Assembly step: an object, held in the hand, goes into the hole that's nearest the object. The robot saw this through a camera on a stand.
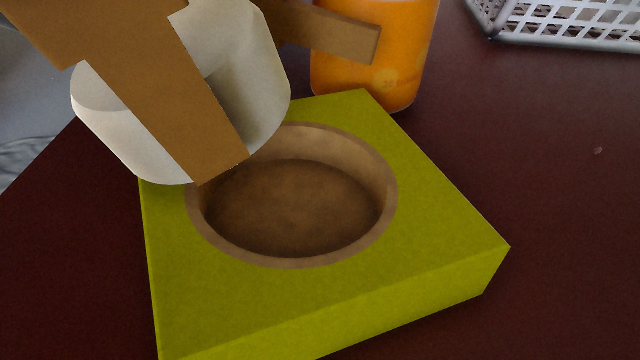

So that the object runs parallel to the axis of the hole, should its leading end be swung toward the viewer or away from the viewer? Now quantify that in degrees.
Toward, 6°
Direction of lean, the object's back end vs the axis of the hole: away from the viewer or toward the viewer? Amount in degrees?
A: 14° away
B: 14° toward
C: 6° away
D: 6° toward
D
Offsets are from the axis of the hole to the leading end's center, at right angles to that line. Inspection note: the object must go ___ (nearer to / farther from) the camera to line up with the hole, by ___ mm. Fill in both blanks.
Nearer to, 19.9 mm
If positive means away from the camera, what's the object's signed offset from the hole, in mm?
+19.9 mm
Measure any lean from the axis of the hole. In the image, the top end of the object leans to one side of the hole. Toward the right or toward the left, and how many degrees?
Toward the left, 18°
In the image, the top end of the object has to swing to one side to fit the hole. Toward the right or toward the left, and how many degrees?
Toward the right, 18°
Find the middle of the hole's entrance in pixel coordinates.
[293, 180]
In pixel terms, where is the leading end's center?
[205, 112]
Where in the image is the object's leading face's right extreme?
[290, 85]
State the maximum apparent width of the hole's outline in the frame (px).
191 px
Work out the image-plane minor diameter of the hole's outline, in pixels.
132 px
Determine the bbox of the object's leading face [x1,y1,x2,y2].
[122, 57, 290, 184]
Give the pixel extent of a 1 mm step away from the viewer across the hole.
2.5
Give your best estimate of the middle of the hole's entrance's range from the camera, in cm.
11.1 cm
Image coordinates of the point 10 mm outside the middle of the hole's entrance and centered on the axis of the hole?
[293, 152]
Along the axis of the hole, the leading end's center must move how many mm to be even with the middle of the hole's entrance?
11.0 mm
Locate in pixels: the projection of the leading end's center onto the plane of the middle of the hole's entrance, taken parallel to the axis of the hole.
[210, 143]
